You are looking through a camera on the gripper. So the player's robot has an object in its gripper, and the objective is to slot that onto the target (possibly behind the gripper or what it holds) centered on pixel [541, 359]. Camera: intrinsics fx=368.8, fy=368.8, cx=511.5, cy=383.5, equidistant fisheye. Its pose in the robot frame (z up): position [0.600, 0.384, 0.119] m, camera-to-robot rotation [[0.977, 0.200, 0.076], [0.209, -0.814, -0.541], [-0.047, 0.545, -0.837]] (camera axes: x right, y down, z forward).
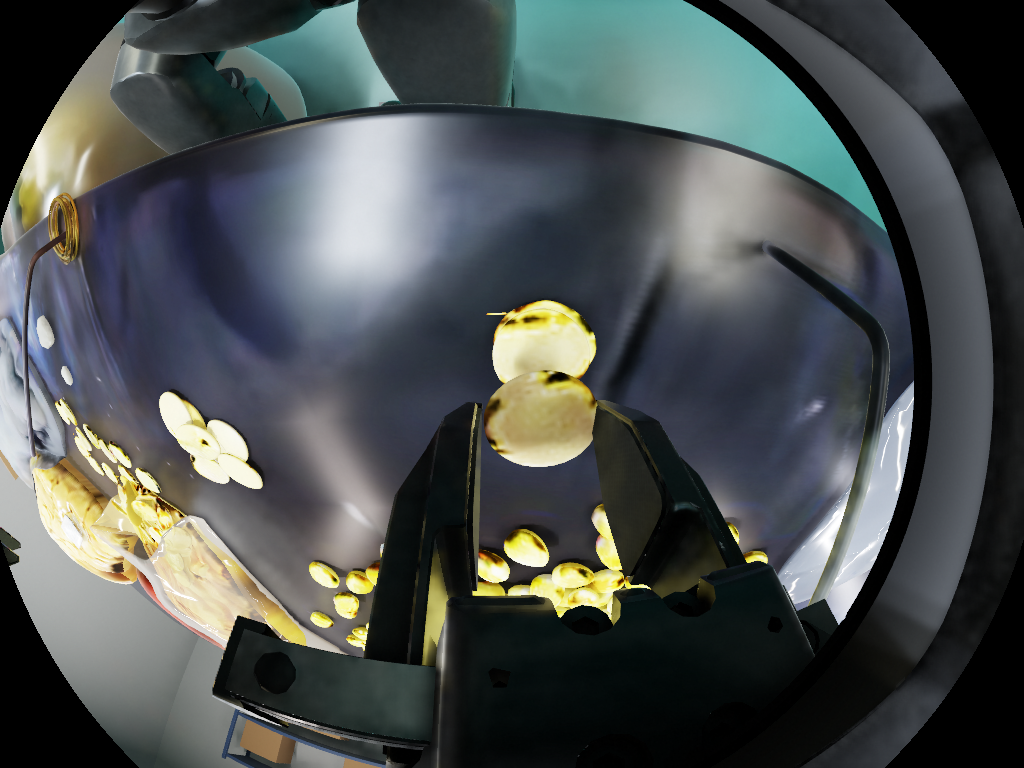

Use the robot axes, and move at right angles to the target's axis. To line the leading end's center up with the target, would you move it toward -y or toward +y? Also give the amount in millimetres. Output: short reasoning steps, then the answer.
Move to the right ≈ 0.4 mm, along [0.96, 0.28, 0.00]
Move away from the viewer ≈ -6.1 mm, along [0.28, -0.96, 0.00]
y: 0.4 × 0.28 + -6.1 × -0.96 = 6.0 mm
So: +y, 6.0 mm

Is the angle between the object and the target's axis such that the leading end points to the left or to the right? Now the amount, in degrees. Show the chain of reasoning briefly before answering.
Leading end at [542, 419]
10 mm back along its center line: [543, 438]
If it were straight, that would be at [543, 441]
The difference has a component of 0.0 px to the left
At about 3.64 px/mm, that's 0.0 / 3.64 = 0.0 mm
Its back end leans asin(0.0 / 10) = 0° that way
So: 0 deg

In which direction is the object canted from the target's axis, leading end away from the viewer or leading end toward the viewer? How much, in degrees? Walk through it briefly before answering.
Leading end at [542, 419]
10 mm back along its center line: [543, 438]
If it were straight, that would be at [543, 441]
The difference has a component of 3.2 px toward the viewer
At about 2.71 px/mm, that's 3.2 / 2.71 = 1.2 mm
Its back end leans asin(1.2 / 10) = 7° that way, so its leading end points away from the viewer
So: away, 7 deg

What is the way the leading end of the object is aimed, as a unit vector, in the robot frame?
[0.03, -0.11, -0.99]

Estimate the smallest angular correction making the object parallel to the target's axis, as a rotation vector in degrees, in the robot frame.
[7, 2, 0]

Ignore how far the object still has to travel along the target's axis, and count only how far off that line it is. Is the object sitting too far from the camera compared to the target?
Yes

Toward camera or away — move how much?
6.1 mm toward the camera.
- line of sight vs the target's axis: 29 deg
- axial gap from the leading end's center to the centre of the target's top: 25.5 mm
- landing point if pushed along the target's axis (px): [540, 374]
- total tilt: 7 deg
